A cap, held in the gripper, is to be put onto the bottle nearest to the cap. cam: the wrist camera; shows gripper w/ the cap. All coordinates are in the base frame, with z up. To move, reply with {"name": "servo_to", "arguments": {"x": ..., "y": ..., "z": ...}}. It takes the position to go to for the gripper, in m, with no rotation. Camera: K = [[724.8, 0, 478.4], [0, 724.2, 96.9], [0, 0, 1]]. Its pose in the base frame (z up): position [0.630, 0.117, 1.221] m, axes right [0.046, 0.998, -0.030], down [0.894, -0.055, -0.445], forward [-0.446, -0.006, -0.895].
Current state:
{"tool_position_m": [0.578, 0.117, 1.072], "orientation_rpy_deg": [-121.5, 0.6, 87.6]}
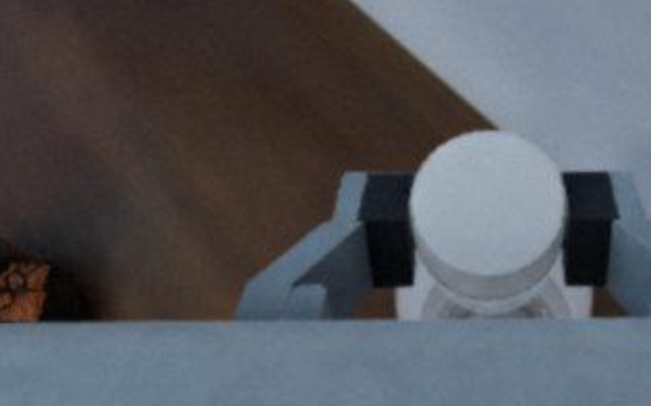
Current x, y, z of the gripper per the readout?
[0.578, 0.117, 1.072]
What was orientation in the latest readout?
[-121.5, 0.6, 87.6]
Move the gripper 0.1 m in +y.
{"name": "servo_to", "arguments": {"x": 0.578, "y": 0.217, "z": 1.072}}
